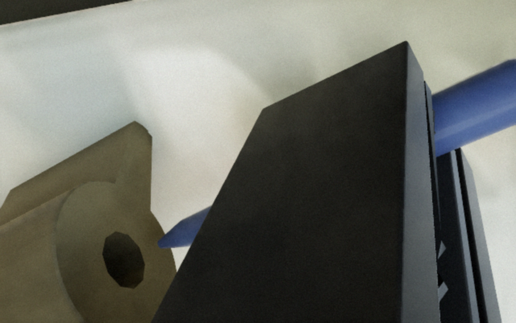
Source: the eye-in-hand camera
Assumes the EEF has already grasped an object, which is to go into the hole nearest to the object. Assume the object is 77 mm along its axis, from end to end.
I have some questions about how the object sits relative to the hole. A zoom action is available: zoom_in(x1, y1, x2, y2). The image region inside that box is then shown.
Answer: zoom_in(80, 173, 230, 323)
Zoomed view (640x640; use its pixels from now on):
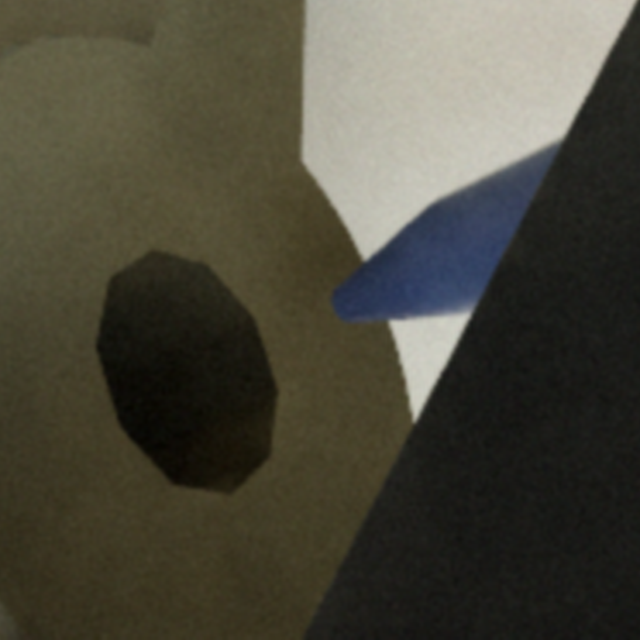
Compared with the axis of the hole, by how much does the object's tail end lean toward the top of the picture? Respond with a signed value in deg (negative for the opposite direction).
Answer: 0
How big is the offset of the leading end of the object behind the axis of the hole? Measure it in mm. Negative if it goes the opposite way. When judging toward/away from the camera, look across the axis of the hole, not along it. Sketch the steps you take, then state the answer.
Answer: Leading end at (345, 304), hole at (191, 370)
Gap along the axis ≈ 5.5 mm
Pushed straight in, it lands at (261, 340)
Its miss has a component of 76.0 px away from the viewer
Scale that way ≈ 12.66 px/mm
Offset = 76.0 / 12.66 = 6.0 mm
Answer: 6.0
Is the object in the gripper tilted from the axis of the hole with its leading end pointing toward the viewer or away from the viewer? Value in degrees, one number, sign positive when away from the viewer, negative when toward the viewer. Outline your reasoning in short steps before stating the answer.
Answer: Leading end at (345, 304)
10 mm back along its center line: (499, 237)
If it were straight, that would be at (505, 234)
The difference has a component of 6.7 px toward the viewer
At about 10.25 px/mm, that's 6.7 / 10.25 = 0.7 mm
Its tail end leans asin(0.7 / 10) = 4° that way, so its leading end points away from the viewer
Answer: 4
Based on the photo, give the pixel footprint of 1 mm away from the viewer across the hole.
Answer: 13.4
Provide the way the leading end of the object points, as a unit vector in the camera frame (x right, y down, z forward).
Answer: [-0.83, 0.39, 0.40]
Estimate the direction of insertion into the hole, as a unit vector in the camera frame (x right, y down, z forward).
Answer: [-0.85, 0.40, 0.34]
